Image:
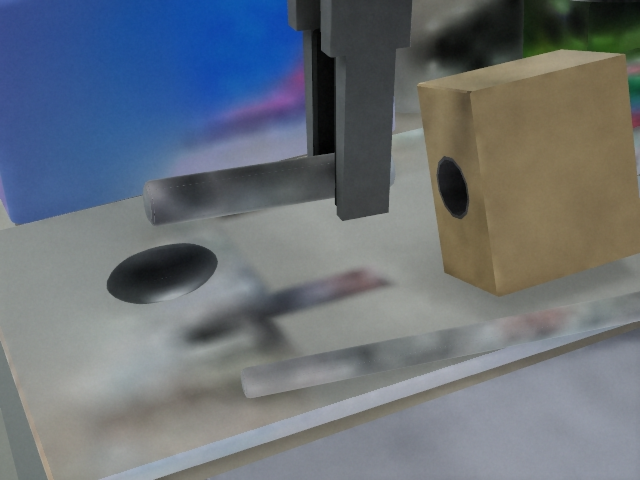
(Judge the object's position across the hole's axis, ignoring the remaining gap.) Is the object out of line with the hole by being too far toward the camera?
Yes
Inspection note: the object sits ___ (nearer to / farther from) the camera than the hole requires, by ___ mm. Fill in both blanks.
Nearer to, 2.0 mm
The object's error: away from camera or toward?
Toward the camera.
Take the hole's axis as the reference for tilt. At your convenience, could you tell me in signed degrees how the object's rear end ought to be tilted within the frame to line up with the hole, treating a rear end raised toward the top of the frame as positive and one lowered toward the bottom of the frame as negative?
-5°
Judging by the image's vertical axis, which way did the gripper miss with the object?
Up
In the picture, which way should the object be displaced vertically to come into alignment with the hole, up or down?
Down
